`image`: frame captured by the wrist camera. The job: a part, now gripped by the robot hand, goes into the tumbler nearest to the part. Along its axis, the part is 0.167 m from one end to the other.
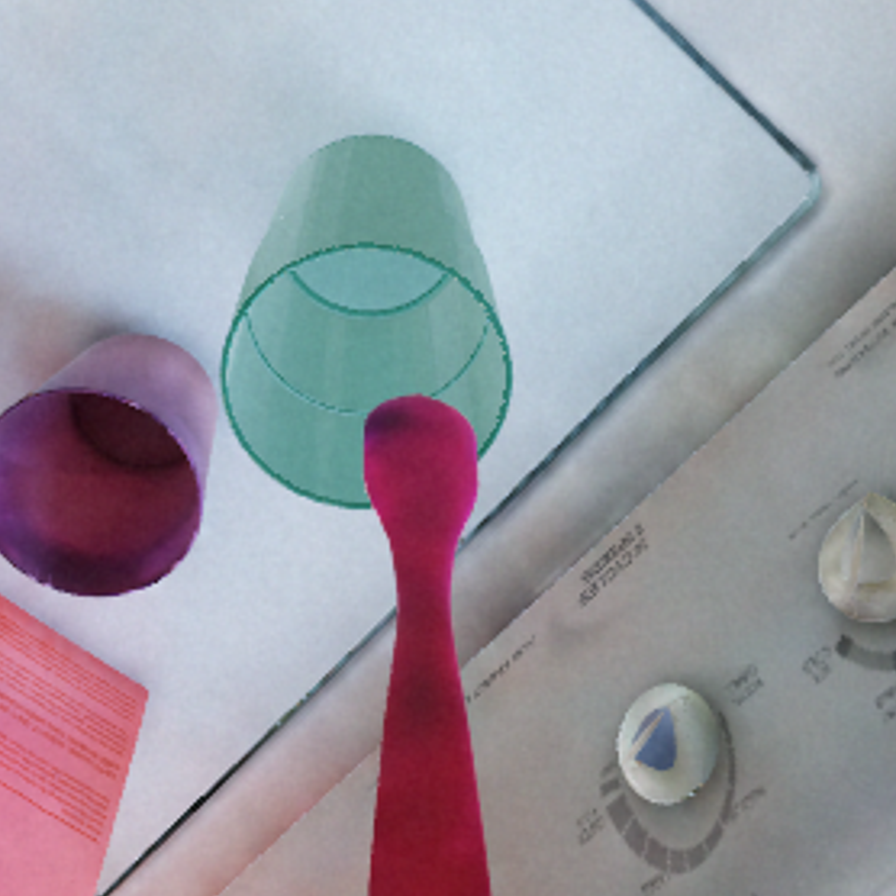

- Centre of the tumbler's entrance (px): (366, 382)
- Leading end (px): (419, 398)
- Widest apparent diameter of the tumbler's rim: 279 px
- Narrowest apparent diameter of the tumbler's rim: 250 px
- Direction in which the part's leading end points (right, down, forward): [0.00, -0.48, 0.88]
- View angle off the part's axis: 34 degrees
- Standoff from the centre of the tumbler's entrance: 11 mm
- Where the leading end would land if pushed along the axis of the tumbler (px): (418, 380)
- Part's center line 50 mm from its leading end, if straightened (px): (425, 497)

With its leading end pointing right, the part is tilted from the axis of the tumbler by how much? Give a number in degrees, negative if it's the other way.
1

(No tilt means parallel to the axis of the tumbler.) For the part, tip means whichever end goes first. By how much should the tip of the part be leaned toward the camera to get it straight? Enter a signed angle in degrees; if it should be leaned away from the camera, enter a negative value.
-8°

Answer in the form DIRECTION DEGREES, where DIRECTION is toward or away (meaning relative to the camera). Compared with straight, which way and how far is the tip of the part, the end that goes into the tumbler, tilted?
toward 8
